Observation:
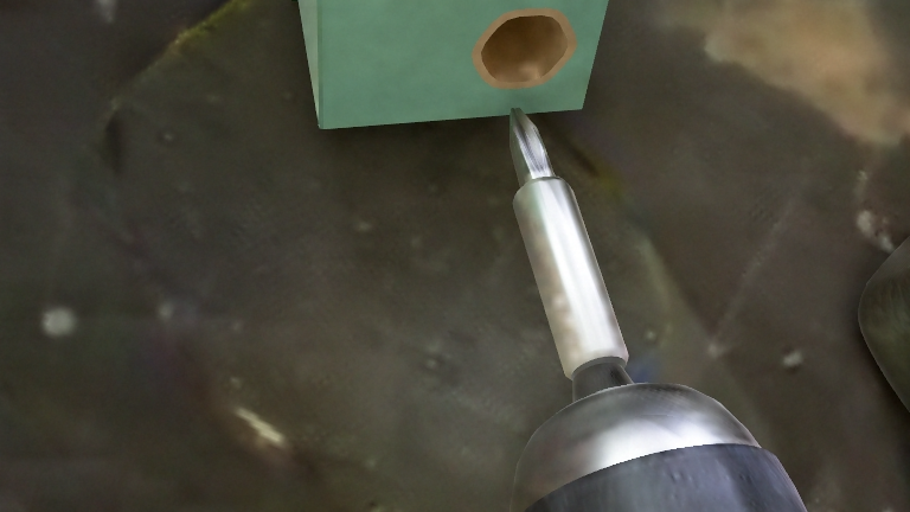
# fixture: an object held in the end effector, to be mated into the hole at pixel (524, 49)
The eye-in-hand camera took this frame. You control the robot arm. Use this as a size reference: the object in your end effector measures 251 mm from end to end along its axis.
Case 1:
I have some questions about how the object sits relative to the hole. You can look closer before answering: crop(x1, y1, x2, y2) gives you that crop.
crop(390, 0, 710, 320)
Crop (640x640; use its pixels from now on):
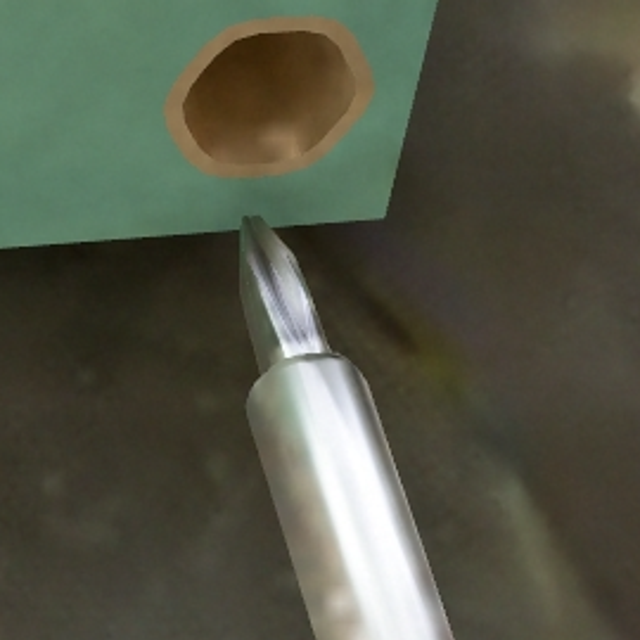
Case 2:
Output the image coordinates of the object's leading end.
(248, 217)
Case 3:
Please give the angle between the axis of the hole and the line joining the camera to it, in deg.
44°
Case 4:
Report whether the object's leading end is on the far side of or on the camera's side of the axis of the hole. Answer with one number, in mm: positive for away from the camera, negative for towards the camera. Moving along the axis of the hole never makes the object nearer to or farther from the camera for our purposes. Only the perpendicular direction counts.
9.6
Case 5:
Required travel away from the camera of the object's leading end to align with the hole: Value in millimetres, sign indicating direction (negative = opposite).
-9.6
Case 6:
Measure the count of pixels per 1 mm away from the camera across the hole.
9.2
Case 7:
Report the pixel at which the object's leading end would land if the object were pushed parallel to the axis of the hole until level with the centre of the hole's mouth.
(242, 198)
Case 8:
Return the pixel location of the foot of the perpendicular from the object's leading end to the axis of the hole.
(276, 119)
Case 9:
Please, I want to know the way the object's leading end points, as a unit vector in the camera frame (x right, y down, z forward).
[-0.21, -0.81, 0.55]
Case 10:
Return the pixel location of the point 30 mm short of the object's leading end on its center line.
(346, 512)
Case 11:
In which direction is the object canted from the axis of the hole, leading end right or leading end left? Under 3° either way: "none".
none
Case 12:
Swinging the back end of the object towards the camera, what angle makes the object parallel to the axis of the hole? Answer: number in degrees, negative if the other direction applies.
3
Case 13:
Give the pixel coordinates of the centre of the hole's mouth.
(269, 99)
